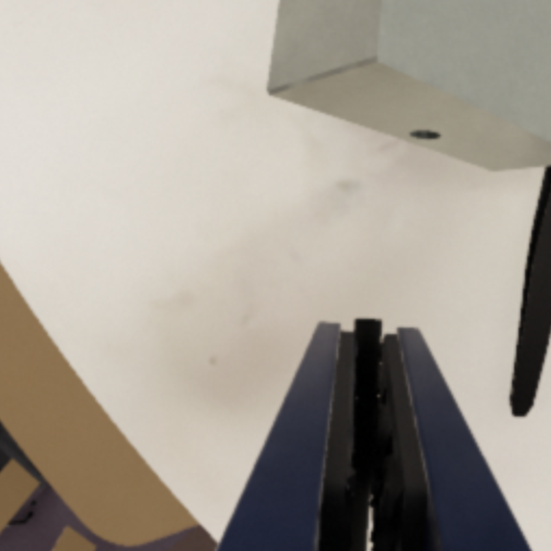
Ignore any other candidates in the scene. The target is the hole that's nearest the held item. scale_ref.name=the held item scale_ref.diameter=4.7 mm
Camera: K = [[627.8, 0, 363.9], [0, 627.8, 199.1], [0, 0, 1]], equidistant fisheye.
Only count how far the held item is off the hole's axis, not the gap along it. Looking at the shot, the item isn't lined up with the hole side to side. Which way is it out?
Left
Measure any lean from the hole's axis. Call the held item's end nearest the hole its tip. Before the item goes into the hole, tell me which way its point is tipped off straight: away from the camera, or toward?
Away
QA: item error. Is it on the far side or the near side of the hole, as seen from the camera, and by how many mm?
Near side, 3 mm
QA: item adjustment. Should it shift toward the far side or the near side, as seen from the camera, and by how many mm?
Far side, 3 mm
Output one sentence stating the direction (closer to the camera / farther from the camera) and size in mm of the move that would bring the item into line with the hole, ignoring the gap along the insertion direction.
Move it 3 mm farther from the camera.
